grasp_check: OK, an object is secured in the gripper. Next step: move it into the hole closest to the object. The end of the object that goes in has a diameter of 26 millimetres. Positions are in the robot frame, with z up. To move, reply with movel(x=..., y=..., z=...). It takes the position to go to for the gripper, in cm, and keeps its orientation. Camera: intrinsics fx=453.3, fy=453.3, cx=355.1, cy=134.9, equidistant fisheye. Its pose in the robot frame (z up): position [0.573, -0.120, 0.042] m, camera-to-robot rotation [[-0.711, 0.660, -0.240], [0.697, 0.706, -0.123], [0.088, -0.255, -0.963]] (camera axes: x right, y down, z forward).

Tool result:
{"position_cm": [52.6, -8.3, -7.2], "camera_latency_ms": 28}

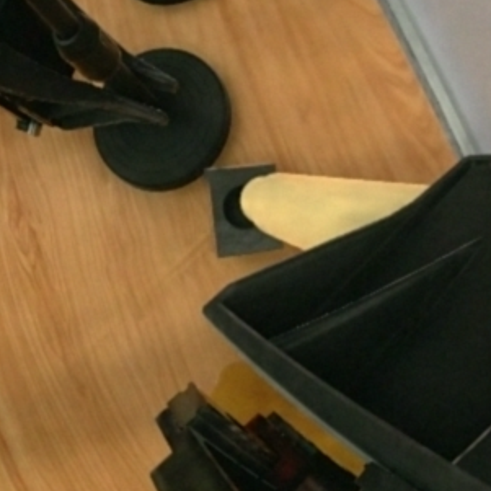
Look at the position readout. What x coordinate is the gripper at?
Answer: 52.6
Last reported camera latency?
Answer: 28 ms
